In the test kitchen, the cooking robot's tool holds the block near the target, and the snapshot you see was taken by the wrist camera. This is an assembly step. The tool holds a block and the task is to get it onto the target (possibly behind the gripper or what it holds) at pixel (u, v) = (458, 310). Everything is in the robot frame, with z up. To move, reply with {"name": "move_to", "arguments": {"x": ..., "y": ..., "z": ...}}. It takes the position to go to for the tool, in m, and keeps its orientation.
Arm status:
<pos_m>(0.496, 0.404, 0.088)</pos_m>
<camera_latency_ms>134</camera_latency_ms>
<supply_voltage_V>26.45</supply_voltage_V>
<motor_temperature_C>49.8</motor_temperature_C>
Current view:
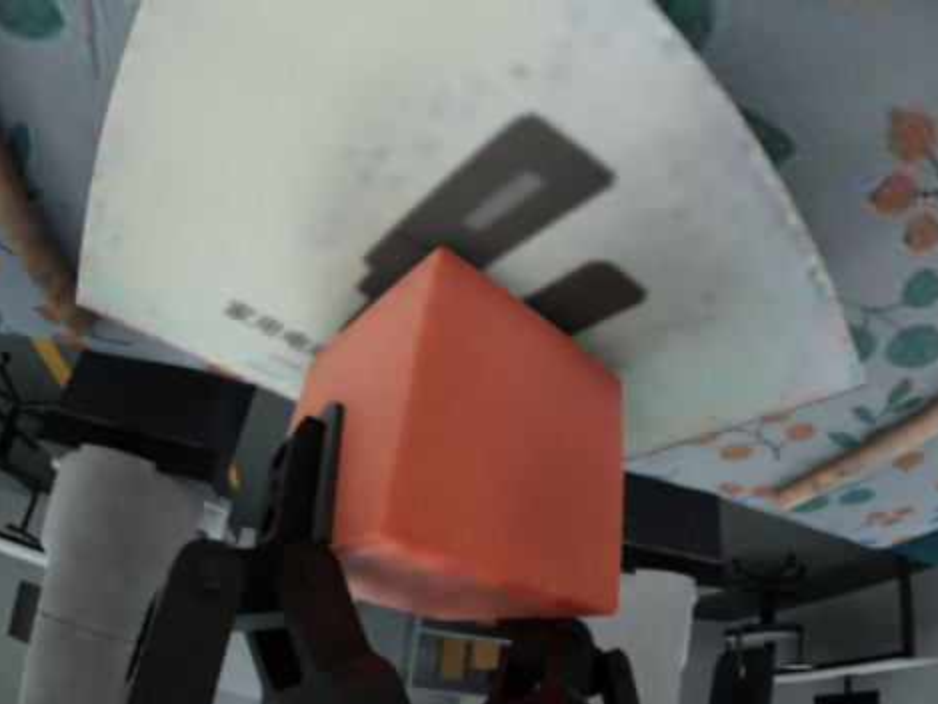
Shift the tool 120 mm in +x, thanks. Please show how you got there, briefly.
Now at (0.496, 0.404, 0.088)
Move by (0.120, 0.000, 0.000)
x: 0.496 + 0.120 = 0.616
y: 0.404 + 0.000 = 0.404
z: 0.088 + 0.000 = 0.088
=> {"name": "move_to", "arguments": {"x": 0.616, "y": 0.404, "z": 0.088}}
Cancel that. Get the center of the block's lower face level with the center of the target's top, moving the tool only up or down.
{"name": "move_to", "arguments": {"x": 0.496, "y": 0.404, "z": 0.087}}
